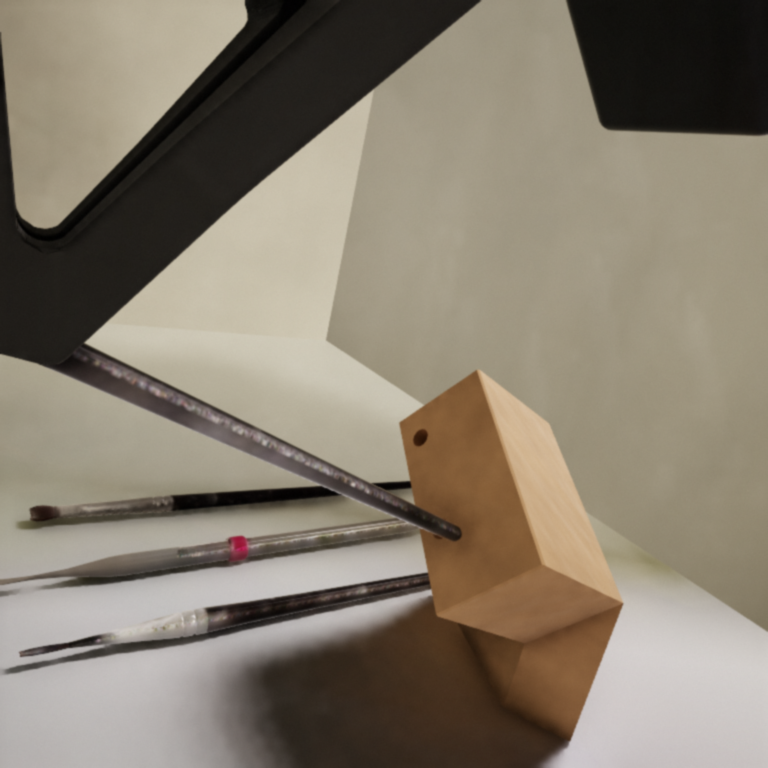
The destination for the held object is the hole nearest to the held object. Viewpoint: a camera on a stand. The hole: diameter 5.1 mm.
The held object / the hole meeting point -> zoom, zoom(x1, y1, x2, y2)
zoom(390, 460, 530, 600)
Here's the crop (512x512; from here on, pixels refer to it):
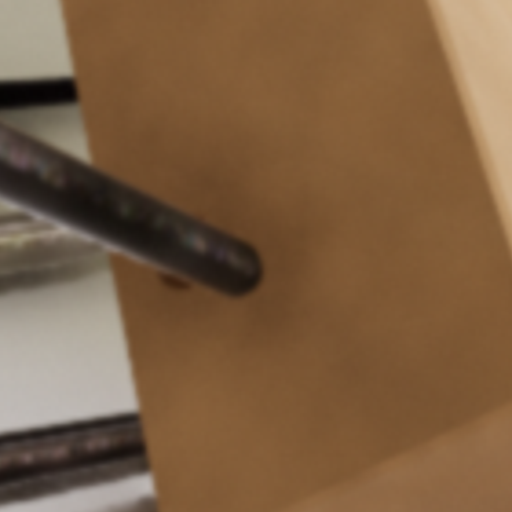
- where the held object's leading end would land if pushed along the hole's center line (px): (259, 280)
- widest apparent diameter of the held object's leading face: 57 px
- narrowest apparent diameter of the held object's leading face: 45 px
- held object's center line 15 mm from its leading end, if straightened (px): (100, 207)

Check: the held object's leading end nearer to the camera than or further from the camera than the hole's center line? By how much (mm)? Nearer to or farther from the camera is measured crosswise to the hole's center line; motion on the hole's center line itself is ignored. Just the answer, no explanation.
6.8 mm nearer
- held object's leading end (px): (250, 275)
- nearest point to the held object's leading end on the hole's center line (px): (175, 247)

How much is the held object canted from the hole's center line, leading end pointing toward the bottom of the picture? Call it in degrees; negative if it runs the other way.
0
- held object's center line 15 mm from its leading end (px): (104, 208)
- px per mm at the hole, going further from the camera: 11.4
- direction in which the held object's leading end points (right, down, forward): [0.66, 0.43, 0.62]
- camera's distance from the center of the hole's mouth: 14.8 cm
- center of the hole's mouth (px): (184, 251)
